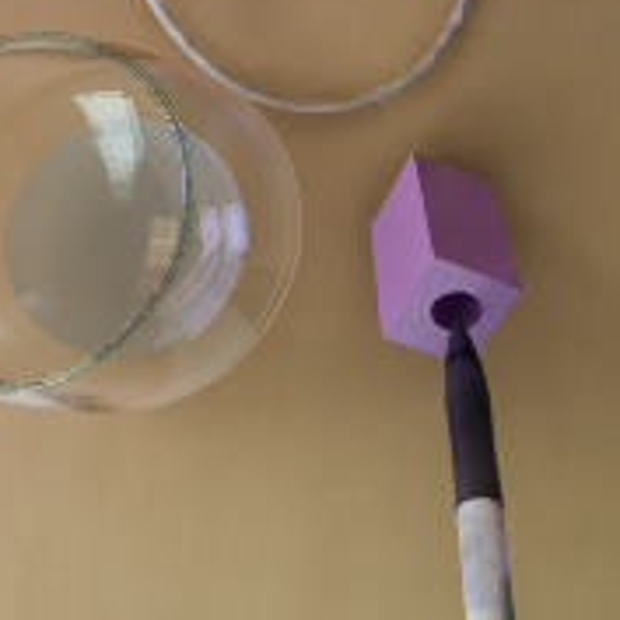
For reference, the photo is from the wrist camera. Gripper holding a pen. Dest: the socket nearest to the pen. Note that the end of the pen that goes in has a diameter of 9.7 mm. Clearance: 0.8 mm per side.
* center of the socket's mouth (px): (456, 311)
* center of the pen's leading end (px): (456, 318)
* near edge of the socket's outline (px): (452, 291)
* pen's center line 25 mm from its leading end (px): (468, 406)
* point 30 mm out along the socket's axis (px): (473, 398)
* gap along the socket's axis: 2 mm
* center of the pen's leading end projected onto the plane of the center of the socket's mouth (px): (455, 312)
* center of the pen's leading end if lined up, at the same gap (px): (457, 317)
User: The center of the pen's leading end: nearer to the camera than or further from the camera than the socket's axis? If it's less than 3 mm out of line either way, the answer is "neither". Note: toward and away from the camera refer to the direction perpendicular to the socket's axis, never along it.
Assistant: neither
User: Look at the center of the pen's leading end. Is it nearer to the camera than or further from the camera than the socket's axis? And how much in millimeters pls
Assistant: 0 mm
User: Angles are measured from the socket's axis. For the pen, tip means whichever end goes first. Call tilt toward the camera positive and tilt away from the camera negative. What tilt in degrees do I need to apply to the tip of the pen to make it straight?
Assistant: -11°
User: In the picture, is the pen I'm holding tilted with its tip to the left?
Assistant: No
